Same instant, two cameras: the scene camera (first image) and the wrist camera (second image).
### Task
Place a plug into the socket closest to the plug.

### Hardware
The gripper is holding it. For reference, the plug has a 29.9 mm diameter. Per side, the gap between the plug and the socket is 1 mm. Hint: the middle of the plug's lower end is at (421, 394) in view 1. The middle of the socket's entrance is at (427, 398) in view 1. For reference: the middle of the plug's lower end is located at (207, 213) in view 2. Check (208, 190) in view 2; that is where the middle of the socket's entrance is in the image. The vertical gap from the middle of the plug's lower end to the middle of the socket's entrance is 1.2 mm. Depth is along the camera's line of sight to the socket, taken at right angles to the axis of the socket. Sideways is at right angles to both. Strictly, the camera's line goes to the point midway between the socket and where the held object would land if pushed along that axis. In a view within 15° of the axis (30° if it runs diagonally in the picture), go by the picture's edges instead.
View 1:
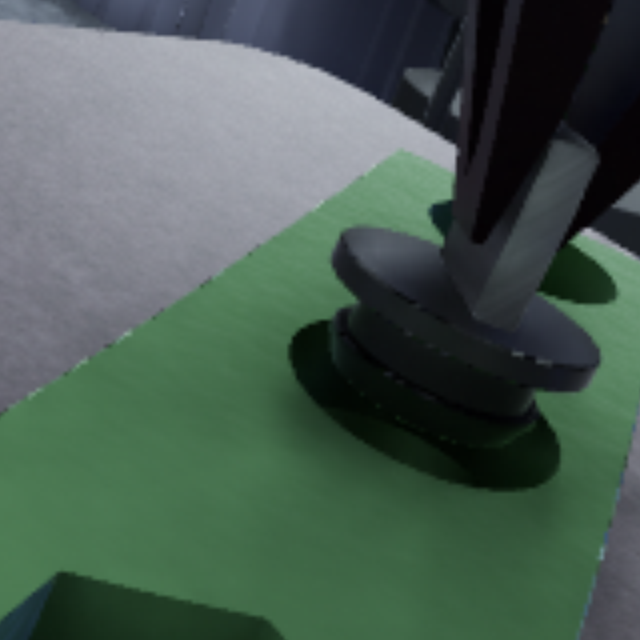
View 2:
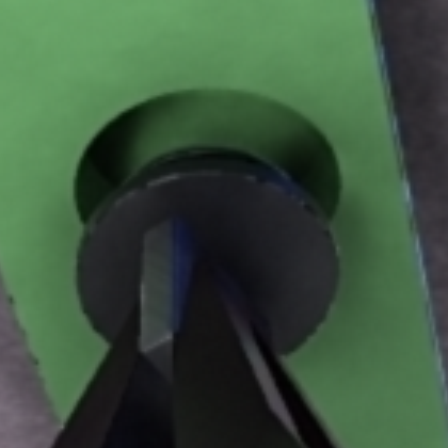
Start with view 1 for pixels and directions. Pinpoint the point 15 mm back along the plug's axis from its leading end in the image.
(486, 266)
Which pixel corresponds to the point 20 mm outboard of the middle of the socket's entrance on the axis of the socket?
(507, 232)
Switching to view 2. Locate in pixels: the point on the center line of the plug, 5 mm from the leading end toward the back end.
(207, 240)
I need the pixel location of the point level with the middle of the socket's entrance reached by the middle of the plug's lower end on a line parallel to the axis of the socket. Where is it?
(207, 206)
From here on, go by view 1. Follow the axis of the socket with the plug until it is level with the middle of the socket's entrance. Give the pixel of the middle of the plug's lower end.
(416, 403)
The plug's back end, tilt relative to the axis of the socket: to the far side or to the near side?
Far side
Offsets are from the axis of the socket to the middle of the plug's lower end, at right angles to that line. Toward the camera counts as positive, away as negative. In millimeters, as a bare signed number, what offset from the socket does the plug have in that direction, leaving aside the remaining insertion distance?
2
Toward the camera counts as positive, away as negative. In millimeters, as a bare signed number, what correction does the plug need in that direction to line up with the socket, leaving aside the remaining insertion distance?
-2
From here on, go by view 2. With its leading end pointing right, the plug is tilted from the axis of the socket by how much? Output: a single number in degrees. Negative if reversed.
0
